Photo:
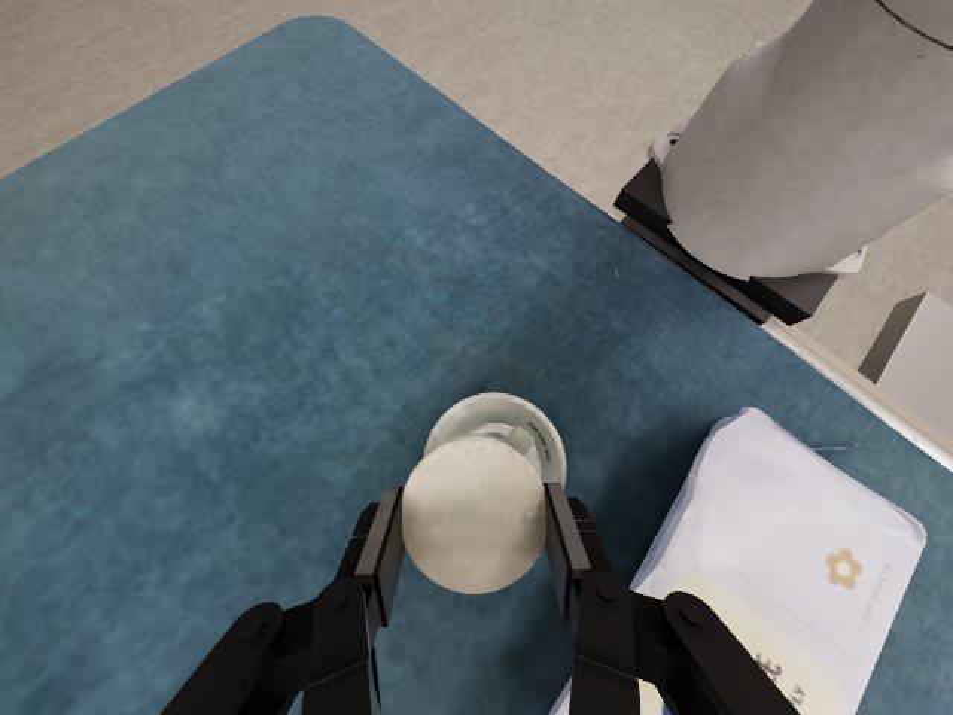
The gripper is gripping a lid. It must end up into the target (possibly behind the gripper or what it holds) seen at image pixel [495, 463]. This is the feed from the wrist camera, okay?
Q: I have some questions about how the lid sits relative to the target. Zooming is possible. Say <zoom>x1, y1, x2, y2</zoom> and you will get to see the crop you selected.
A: <zoom>320, 340, 640, 660</zoom>
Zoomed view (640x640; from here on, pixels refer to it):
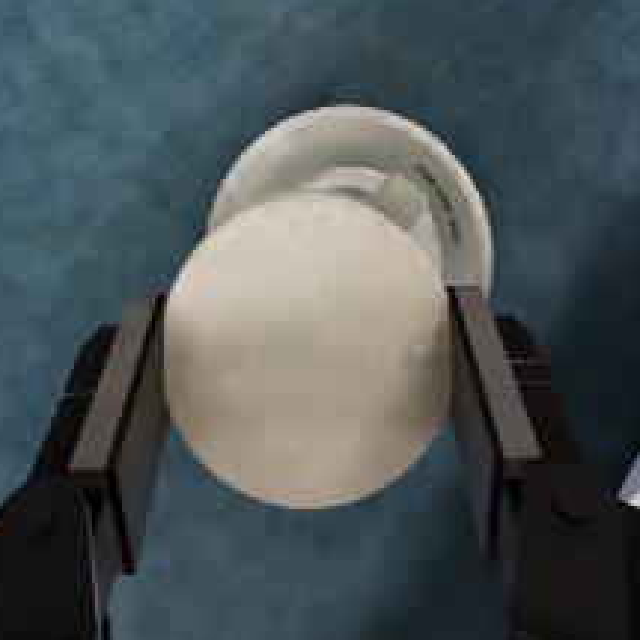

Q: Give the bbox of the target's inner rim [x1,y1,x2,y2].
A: [218, 117, 482, 392]

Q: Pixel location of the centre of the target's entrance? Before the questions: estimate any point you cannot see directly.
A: [349, 246]

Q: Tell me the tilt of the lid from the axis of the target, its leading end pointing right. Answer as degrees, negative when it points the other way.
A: 1

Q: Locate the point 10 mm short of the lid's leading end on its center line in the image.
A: [308, 334]

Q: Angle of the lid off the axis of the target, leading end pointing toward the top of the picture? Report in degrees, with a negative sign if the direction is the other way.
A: 12

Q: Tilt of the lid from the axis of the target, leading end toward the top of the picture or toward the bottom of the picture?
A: up

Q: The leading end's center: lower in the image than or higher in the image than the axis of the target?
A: lower

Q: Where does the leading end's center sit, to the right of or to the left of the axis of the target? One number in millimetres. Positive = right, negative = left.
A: -10.8

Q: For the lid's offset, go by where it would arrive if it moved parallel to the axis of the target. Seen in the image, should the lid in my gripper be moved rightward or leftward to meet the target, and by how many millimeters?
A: Rightward, 10.8 mm

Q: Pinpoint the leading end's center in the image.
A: [308, 318]

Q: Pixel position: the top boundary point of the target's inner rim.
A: [347, 115]

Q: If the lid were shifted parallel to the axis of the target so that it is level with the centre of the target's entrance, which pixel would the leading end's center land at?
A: [307, 306]

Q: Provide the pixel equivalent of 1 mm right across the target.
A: 3.9

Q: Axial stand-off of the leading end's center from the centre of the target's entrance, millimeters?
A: Can't tell exactly when looking along the axis: probably 22 to 41 mm. A look from the side would help.
